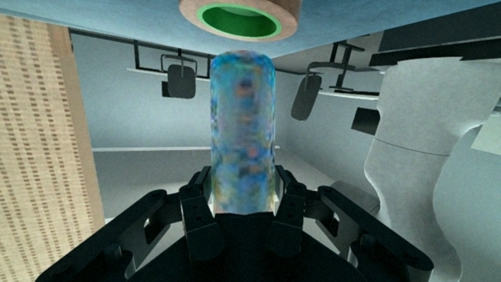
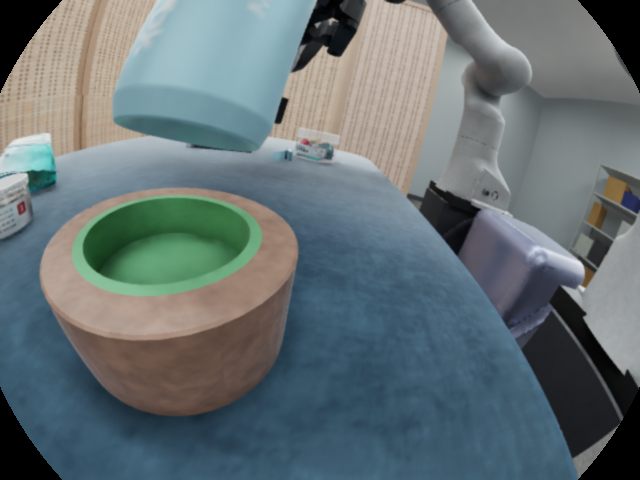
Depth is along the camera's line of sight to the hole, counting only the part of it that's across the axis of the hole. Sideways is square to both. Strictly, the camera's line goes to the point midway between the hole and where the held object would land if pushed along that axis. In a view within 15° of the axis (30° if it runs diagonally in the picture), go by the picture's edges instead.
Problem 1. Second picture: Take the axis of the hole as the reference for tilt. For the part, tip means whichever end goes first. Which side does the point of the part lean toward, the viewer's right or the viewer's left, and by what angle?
The viewer's left, 10.4°
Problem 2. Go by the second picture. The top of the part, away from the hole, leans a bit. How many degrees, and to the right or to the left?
10.4° to the right
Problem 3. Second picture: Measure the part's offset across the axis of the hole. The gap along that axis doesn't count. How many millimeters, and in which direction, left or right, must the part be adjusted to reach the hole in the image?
6.9 mm, left
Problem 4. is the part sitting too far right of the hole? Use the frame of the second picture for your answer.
yes
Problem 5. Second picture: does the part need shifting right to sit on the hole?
no
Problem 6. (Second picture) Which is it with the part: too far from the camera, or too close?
Too far from the camera, 4.1 mm.
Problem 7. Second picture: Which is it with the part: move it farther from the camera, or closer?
Move it closer to the camera, 4.1 mm.
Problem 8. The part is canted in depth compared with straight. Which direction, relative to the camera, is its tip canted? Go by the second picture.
Toward the camera
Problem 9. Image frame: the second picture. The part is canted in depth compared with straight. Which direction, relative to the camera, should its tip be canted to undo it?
Away from the camera
